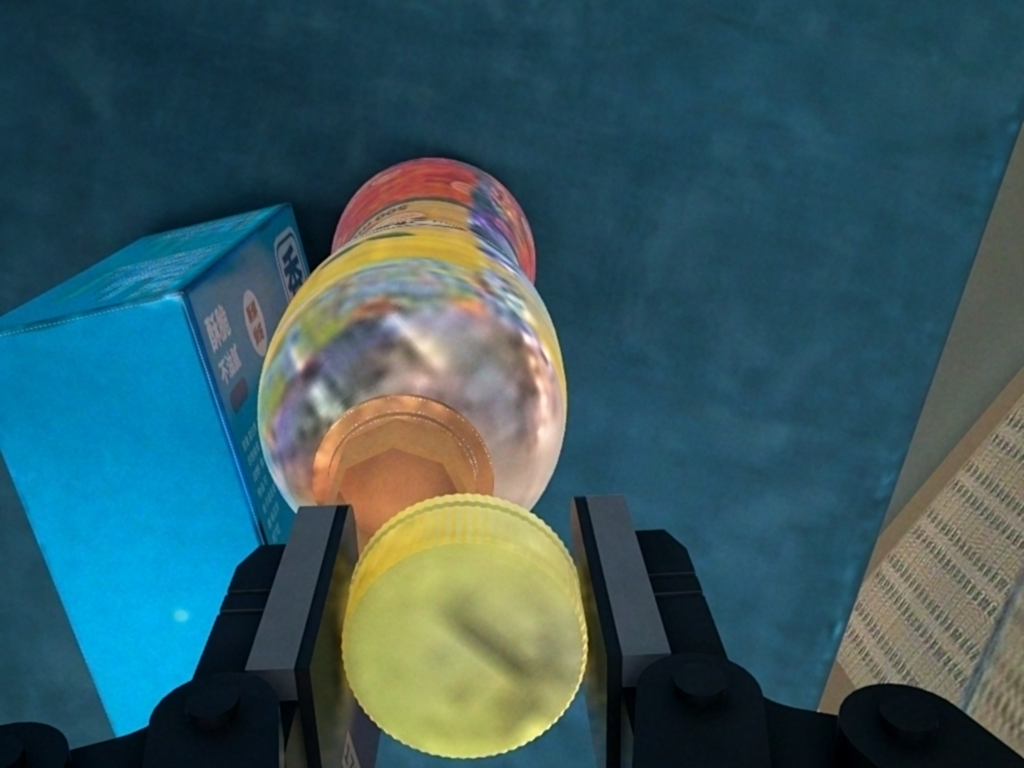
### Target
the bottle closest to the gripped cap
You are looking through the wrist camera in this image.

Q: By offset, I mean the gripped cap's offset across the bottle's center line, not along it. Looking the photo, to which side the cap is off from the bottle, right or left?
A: Right
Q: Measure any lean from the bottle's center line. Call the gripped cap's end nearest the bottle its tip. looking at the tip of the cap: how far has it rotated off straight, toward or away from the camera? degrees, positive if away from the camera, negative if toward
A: +3.0°
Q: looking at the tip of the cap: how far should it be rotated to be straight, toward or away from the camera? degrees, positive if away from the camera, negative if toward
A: -3.0°
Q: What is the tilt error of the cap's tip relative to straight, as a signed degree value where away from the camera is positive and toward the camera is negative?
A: +3.0°
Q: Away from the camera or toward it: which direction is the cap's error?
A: Toward the camera.
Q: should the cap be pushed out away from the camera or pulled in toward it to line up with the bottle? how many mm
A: pushed out away from the camera, 4.5 mm
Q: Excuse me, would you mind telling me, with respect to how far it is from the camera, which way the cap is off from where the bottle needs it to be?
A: Too near the camera
